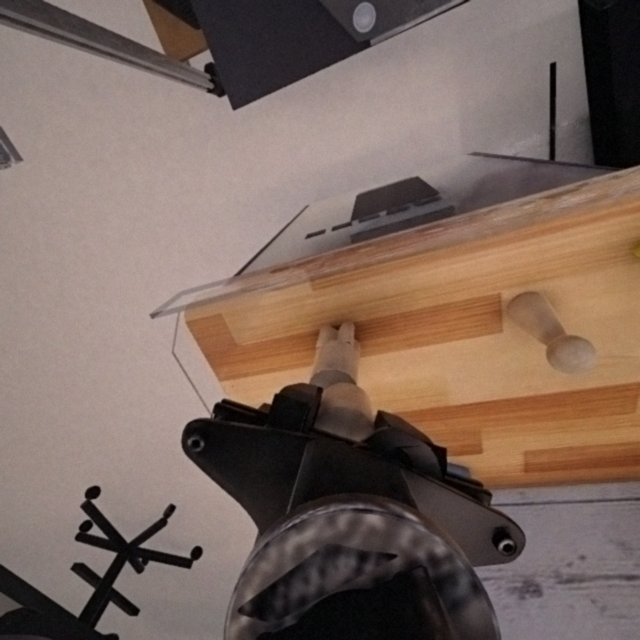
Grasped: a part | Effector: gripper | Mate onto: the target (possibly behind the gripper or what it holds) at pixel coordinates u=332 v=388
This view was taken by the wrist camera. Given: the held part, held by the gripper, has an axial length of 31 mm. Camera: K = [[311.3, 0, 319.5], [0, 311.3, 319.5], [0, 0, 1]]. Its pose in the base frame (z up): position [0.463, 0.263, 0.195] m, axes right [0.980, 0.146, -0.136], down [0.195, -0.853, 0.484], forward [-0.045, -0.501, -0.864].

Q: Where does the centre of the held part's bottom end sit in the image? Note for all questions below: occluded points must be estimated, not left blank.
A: [344, 407]
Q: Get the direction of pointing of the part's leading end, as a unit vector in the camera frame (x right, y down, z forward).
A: [0.12, -0.17, 0.98]
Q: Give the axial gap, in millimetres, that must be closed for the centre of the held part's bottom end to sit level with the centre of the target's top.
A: 13 mm
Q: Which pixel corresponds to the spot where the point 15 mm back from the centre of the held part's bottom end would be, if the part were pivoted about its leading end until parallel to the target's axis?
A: [342, 428]
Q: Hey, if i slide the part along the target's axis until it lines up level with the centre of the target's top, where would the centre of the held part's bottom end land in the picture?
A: [346, 390]
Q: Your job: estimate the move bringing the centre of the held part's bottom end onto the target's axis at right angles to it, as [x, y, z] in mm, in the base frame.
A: [-7.9, -0.9, 0.0]
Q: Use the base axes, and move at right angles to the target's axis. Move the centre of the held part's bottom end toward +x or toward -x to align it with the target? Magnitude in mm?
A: 8 mm -x
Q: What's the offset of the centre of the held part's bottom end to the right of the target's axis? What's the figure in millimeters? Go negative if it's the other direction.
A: 8
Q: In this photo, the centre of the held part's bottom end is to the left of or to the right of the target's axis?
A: right
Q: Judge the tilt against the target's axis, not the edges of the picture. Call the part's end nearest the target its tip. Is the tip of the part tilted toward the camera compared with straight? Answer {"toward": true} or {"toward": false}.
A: {"toward": false}
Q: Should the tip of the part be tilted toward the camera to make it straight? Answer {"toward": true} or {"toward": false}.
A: {"toward": true}
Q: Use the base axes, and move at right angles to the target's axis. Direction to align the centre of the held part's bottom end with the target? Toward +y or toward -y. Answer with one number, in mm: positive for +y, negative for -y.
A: -1
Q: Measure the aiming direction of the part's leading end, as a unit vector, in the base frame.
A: [0.04, -0.33, -0.94]
